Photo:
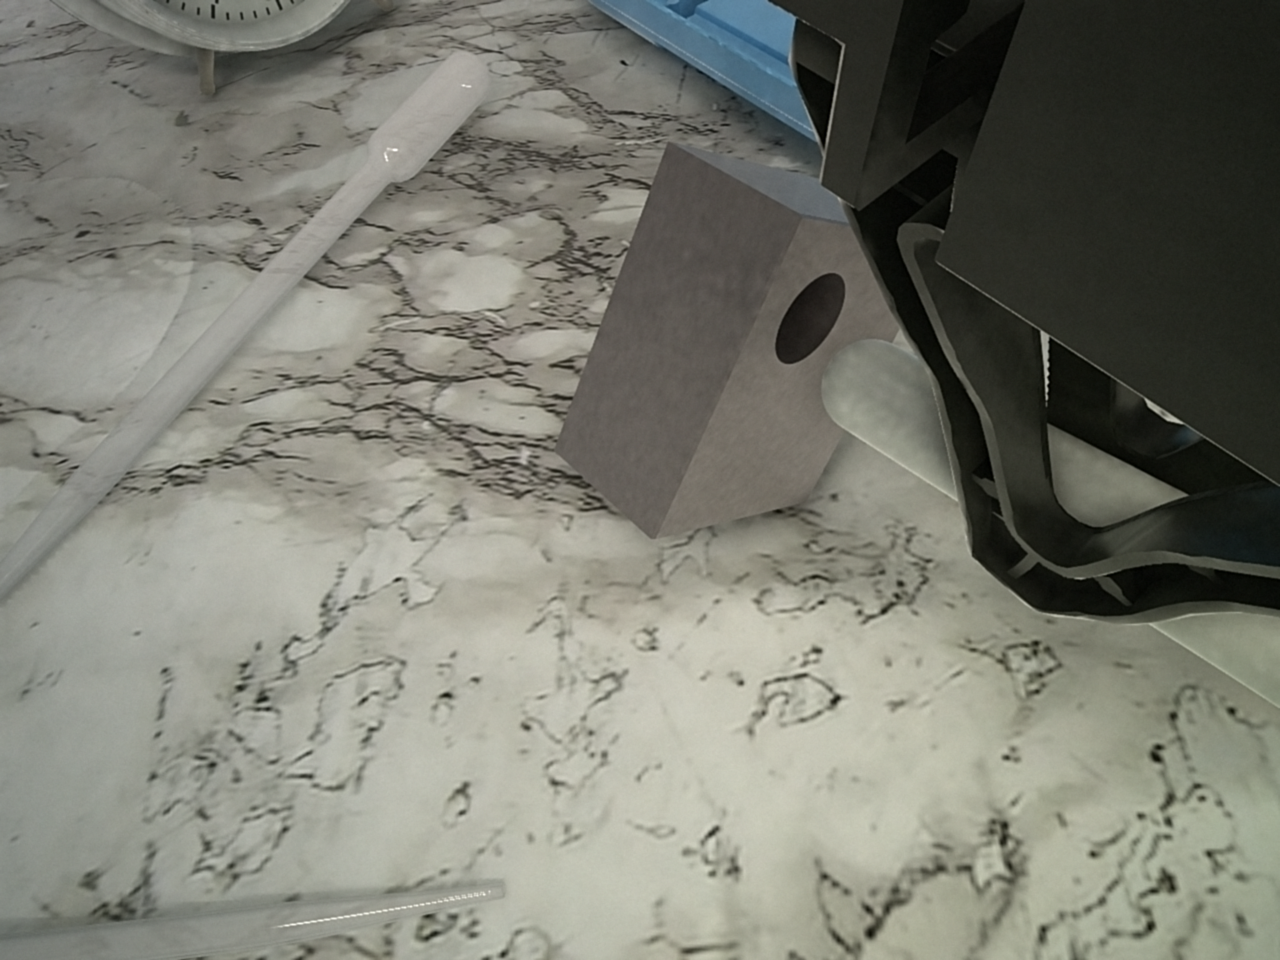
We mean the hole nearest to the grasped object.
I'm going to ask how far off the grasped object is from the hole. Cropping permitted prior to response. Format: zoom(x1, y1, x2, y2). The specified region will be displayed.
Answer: zoom(670, 20, 1210, 560)
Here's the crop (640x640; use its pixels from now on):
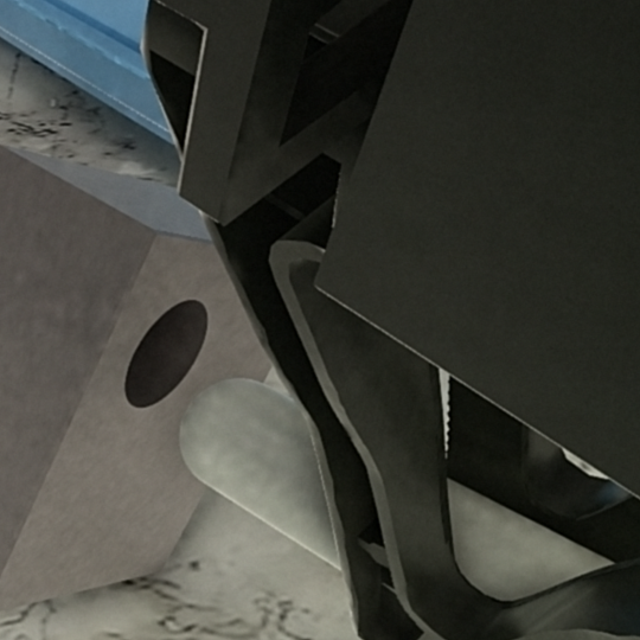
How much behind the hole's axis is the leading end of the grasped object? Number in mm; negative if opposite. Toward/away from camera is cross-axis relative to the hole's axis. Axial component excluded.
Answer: 1.6
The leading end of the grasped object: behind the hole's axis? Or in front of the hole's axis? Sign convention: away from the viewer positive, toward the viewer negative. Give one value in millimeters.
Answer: 1.6
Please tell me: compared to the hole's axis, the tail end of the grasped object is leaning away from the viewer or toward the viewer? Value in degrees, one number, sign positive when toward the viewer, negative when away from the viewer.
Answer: 1.1
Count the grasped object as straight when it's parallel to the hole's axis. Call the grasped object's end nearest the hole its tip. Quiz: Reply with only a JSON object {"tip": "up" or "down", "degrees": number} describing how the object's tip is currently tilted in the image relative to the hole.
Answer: {"tip": "down", "degrees": 3.0}
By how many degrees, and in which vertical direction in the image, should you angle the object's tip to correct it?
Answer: 3.0° up
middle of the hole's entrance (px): (166, 355)
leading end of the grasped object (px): (193, 410)
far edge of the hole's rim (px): (189, 370)
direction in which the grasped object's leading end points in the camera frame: [-0.67, -0.52, 0.54]
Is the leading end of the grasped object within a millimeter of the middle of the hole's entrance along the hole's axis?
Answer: no
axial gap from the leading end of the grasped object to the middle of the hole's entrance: 6.5 mm
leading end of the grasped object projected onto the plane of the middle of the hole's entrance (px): (154, 385)
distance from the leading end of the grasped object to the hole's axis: 4.2 mm
